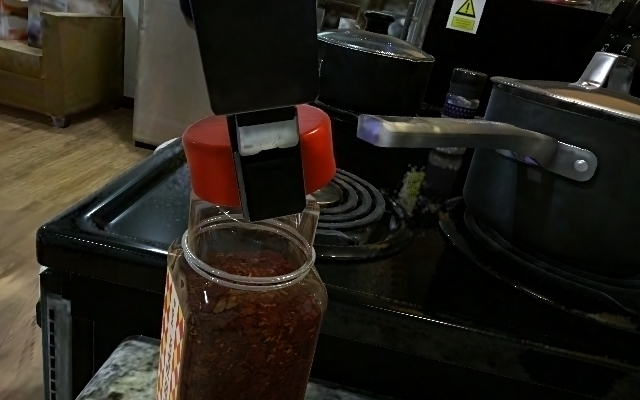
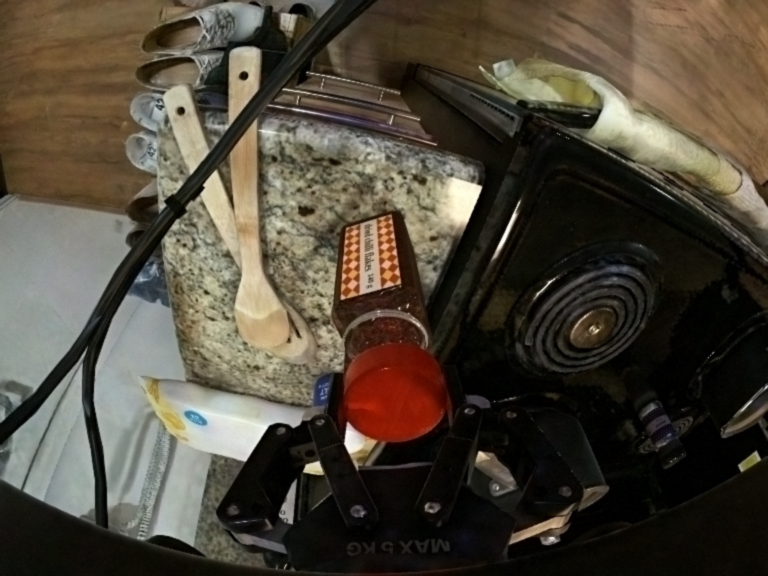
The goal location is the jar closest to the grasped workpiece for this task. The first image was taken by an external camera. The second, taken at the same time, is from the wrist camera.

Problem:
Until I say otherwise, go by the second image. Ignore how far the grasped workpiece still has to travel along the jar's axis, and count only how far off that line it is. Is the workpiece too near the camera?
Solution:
No
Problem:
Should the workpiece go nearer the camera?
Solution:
Yes
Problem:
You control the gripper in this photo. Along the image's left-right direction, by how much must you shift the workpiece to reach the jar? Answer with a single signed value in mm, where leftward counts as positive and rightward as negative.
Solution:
+3 mm
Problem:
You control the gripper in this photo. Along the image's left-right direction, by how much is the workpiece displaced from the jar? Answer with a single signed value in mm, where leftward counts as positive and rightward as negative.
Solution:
-3 mm
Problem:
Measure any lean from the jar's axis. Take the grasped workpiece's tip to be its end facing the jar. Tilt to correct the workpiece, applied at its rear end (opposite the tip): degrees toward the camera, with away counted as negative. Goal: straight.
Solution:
-16°
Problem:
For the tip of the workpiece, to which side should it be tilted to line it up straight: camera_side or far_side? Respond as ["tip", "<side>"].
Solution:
["tip", "camera_side"]
